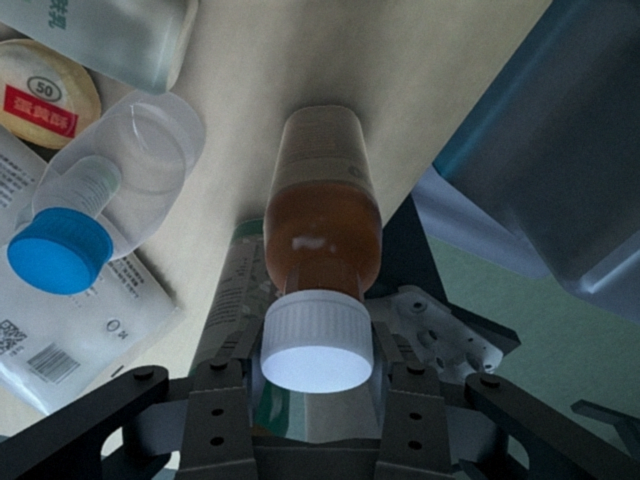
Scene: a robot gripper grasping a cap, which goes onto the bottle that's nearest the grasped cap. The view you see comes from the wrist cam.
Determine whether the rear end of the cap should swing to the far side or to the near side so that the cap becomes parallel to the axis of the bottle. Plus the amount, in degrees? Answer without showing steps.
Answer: 10 deg to the near side

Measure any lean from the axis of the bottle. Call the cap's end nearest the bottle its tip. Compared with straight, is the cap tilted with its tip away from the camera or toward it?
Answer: It's tilted with its tip toward the camera.

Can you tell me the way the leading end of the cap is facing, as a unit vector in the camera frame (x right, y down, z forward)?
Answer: [0.01, -0.74, 0.67]

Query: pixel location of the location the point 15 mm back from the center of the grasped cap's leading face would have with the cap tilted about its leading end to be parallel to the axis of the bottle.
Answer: [317, 351]

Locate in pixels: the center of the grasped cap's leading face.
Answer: [317, 317]

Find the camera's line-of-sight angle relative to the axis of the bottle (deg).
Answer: 49

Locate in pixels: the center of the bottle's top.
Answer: [323, 316]

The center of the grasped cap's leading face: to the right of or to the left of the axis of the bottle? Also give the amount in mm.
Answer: 2.0 mm left

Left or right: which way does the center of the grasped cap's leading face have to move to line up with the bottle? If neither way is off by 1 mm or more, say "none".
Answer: Right

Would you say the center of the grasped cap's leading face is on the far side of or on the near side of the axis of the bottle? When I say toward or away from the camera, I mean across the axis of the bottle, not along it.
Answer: Near side

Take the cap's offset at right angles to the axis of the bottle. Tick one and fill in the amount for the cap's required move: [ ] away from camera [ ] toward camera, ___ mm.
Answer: Away from camera, 5.5 mm

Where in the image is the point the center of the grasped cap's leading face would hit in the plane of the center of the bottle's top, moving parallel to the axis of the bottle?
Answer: [317, 306]

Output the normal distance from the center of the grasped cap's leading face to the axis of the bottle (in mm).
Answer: 5.9
